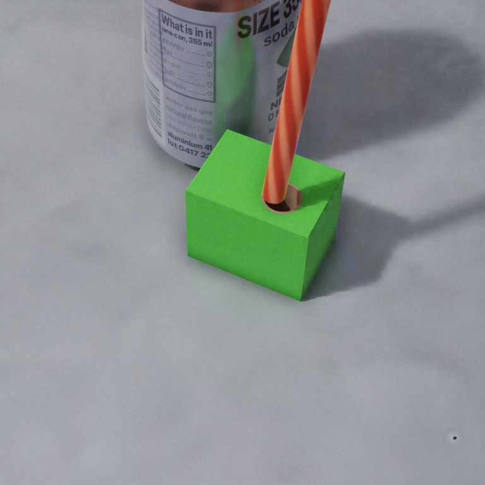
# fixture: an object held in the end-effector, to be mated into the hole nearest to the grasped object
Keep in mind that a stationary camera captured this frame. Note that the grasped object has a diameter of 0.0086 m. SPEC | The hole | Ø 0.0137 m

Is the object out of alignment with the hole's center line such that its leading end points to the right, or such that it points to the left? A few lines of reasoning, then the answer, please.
Leading end at [273, 196]
50 mm back along its center line: [297, 86]
If it were straight, that would be at [280, 98]
The difference has a component of 15.8 px to the right
At about 3.04 px/mm, that's 15.8 / 3.04 = 5.2 mm
Its back end leans asin(5.2 / 50) = 6° that way, so its leading end points to the left
So: Left

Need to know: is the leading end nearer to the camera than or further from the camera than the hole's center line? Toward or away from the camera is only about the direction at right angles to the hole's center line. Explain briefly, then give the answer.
Leading end at [273, 196], hole at [282, 197]
Gap along the axis ≈ 6.2 mm
Pushed straight in, it lands at [272, 206]
Its miss has a component of 10.1 px nearer to the camera
Scale that way ≈ 2.07 px/mm
Offset = 10.1 / 2.07 = 4.9 mm
So: Nearer

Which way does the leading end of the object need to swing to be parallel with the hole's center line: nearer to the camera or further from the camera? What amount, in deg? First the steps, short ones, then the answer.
Leading end at [273, 196]
50 mm back along its center line: [297, 86]
If it were straight, that would be at [280, 98]
The difference has a component of 14.2 px further from the camera
At about 2.14 px/mm, that's 14.2 / 2.14 = 6.6 mm
Its back end leans asin(6.6 / 50) = 8° that way, so its leading end points nearer to the camera
So: 8° further
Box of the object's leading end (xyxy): [261, 188, 284, 204]
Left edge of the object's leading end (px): [261, 194]
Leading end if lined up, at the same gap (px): [283, 186]
